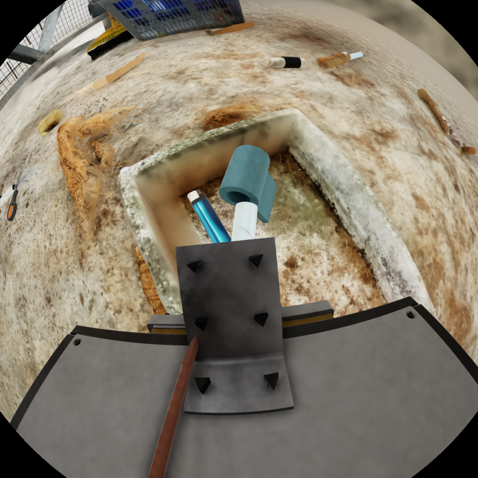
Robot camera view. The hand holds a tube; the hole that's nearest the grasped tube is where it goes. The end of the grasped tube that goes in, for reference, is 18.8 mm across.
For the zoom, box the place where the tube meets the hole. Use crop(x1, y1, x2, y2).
crop(210, 170, 310, 270)
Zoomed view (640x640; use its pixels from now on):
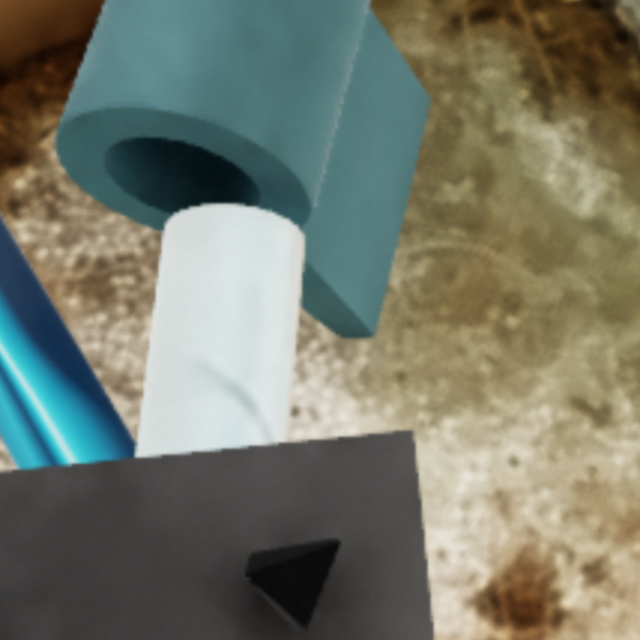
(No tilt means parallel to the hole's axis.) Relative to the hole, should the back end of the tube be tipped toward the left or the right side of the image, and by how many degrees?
Toward the left side, 10 degrees
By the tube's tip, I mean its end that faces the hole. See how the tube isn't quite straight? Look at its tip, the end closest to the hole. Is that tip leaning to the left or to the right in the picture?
Left
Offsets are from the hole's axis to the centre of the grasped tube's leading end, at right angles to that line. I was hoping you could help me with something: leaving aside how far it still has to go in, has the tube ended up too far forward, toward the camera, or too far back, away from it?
back
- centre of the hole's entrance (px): (181, 181)
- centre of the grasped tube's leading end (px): (234, 234)
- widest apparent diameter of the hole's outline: 164 px
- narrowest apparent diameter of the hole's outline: 73 px
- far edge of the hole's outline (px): (173, 215)
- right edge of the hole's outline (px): (260, 205)
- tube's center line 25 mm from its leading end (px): (216, 411)
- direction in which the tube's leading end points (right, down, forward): [0.11, -0.96, 0.26]
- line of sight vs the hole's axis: 63°
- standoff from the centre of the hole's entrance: 4 mm
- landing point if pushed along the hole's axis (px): (242, 208)
